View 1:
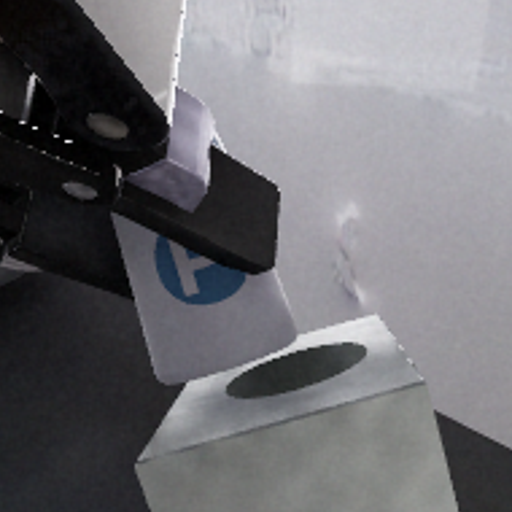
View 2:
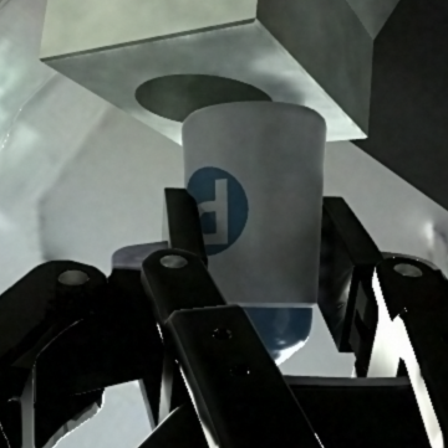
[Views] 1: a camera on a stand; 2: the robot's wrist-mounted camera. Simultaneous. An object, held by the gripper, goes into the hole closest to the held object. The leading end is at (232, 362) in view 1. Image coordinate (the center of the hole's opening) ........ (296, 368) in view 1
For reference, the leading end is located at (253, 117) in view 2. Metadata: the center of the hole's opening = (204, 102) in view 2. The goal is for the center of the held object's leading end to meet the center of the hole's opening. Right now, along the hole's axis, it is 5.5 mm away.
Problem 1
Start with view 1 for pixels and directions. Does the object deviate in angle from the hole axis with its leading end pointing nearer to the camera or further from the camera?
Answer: Nearer
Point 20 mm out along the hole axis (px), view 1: (273, 289)
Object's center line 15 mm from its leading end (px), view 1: (212, 303)
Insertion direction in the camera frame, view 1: [0.26, 0.94, 0.21]
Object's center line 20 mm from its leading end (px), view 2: (252, 199)
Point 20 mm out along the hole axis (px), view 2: (196, 177)
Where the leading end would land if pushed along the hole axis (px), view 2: (255, 96)
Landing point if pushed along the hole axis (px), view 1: (239, 384)
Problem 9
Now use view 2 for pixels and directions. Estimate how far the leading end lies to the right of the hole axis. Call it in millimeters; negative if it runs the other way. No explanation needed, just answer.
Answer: 13
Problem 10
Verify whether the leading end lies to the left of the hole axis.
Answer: No
